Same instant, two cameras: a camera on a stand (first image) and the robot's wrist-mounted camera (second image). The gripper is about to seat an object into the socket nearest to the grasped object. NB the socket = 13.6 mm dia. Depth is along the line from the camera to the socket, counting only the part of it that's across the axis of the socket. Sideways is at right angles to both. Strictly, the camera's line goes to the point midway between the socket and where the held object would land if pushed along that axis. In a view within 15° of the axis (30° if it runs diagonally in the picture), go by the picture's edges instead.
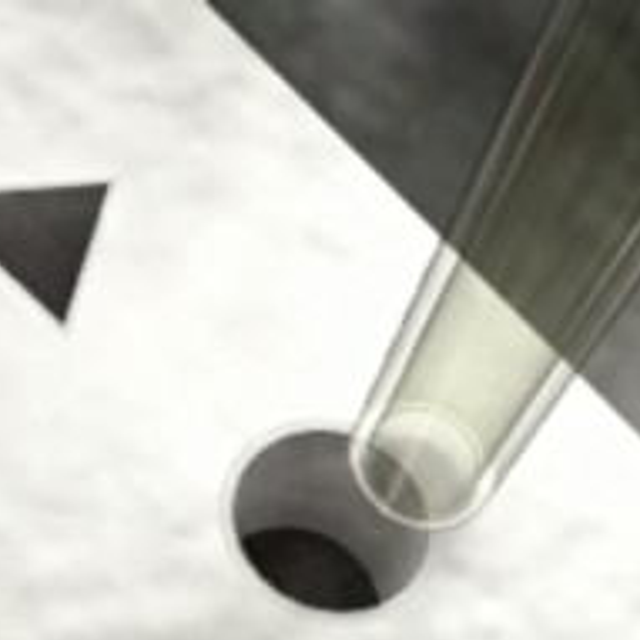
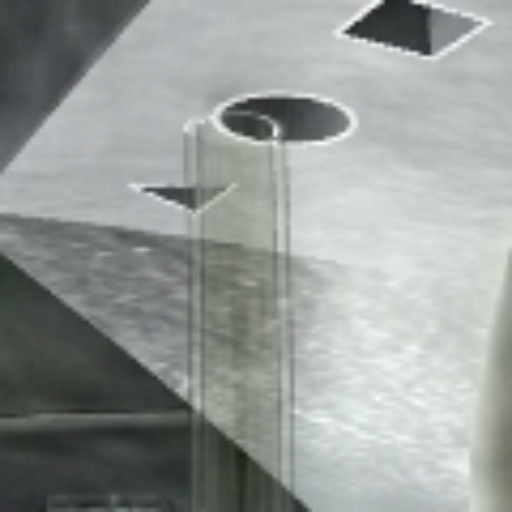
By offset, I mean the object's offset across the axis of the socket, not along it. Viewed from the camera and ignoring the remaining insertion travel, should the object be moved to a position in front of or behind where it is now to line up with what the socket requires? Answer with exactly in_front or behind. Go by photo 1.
in_front

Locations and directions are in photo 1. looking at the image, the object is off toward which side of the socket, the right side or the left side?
the right side
